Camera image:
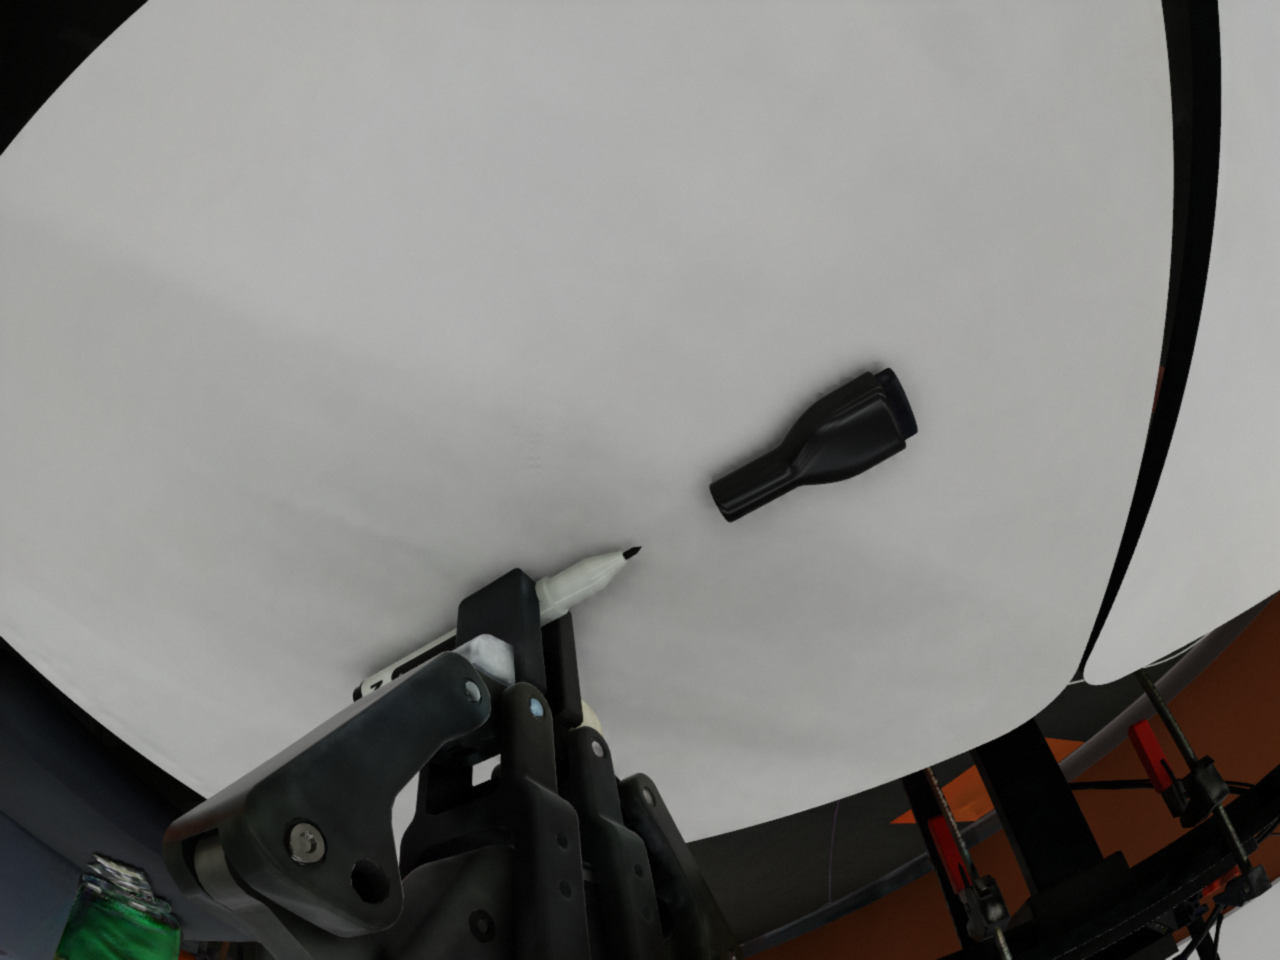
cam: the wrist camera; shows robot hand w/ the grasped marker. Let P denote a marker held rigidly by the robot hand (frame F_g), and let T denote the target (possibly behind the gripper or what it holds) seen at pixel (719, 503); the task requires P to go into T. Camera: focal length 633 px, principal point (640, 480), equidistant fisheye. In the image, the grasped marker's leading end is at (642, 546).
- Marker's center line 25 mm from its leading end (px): (558, 593)
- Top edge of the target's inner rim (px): (710, 486)
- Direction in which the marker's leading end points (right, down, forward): [0.84, -0.51, -0.21]
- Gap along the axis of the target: 21.9 mm
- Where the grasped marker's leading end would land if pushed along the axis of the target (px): (722, 503)
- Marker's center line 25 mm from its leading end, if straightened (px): (558, 590)
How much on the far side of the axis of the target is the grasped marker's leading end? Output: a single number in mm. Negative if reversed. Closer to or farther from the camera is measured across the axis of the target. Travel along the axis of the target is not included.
3.8
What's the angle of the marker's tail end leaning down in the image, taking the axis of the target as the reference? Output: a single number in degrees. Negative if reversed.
2
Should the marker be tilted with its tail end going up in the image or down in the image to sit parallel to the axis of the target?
Up
